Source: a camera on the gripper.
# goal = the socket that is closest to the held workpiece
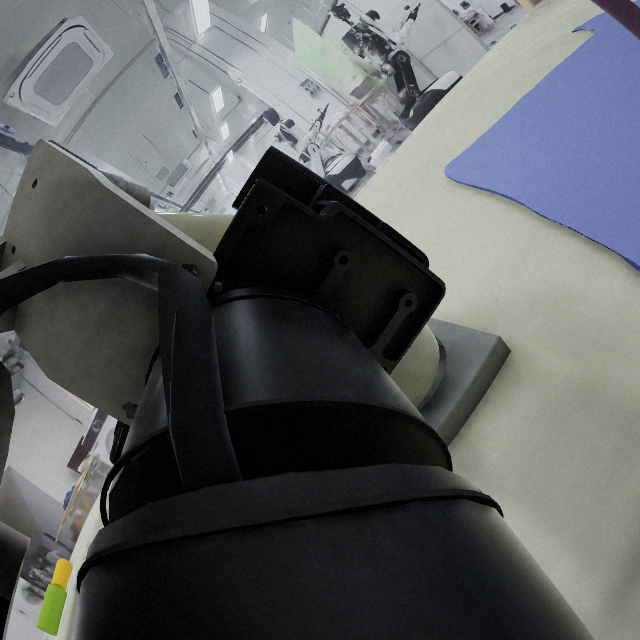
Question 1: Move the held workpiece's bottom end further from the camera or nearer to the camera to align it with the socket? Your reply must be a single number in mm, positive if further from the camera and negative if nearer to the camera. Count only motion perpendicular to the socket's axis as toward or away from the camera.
+13.3
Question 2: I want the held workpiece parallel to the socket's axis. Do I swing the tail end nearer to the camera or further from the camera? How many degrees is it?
5° nearer
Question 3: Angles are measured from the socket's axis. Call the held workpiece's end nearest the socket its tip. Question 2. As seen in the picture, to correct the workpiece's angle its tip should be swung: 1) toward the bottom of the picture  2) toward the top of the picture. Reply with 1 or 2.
1
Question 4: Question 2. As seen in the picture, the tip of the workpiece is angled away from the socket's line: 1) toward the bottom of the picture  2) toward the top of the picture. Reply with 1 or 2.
2
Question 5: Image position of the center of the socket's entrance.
(403, 376)
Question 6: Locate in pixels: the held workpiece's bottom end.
(405, 374)
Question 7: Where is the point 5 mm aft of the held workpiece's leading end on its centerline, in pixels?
(399, 371)
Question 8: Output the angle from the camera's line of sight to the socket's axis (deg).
53
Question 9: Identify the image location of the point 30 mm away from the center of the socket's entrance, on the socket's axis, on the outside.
(374, 353)
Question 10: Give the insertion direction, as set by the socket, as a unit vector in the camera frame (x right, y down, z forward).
[0.75, 0.57, 0.32]
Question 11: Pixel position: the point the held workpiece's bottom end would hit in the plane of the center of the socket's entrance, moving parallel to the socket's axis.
(414, 382)
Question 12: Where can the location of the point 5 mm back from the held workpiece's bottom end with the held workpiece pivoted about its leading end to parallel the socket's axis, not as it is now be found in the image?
(400, 371)
